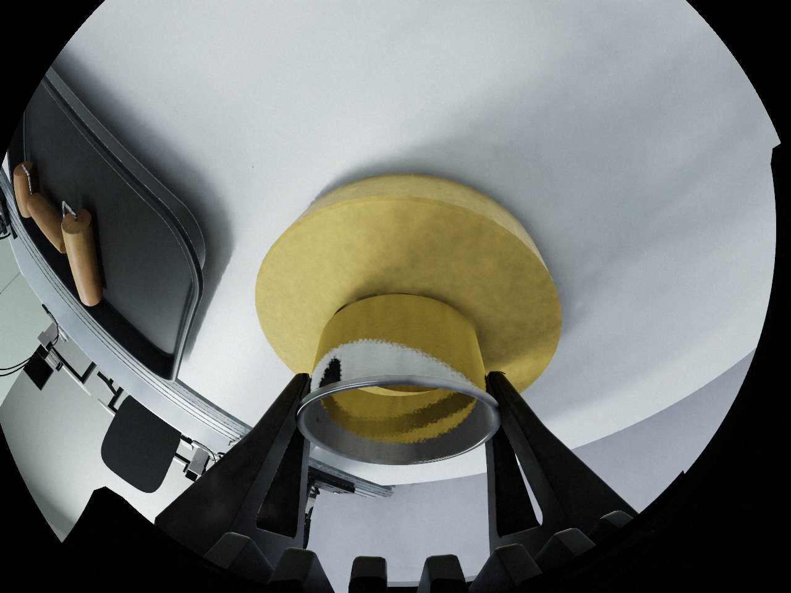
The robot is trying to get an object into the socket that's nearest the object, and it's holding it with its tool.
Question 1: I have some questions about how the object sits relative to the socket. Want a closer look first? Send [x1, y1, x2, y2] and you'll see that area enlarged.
[280, 230, 530, 480]
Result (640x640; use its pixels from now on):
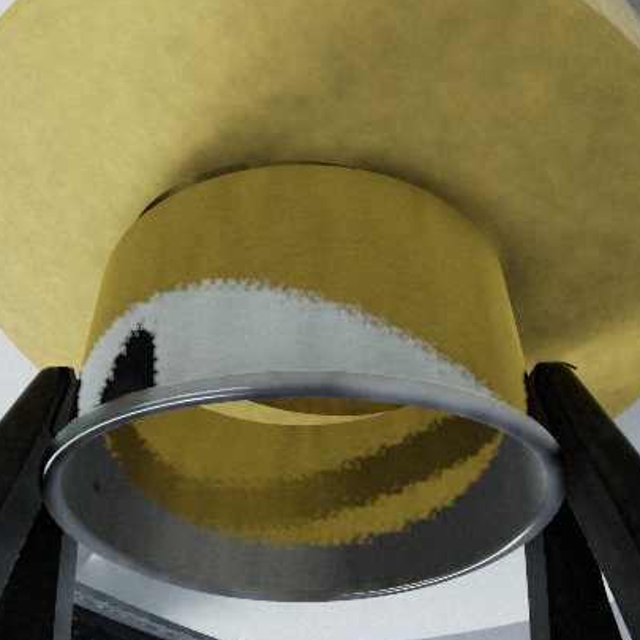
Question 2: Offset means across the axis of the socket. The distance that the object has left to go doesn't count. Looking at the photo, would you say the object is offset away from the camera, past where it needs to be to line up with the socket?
No
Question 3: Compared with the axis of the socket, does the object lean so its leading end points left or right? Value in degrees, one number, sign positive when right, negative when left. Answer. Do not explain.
-8
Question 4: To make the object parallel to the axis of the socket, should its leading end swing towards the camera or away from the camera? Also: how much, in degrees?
Towards, 1°
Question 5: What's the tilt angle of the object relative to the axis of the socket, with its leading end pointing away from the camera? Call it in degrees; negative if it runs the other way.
1
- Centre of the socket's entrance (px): [308, 313]
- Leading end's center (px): [303, 322]
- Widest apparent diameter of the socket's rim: 388 px
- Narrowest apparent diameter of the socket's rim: 250 px
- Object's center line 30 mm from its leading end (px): [303, 491]
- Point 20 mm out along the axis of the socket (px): [291, 412]
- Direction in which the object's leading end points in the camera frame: [0.00, -0.63, 0.77]
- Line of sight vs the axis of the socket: 51°
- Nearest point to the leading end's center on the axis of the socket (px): [304, 337]
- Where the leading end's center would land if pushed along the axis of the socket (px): [307, 297]
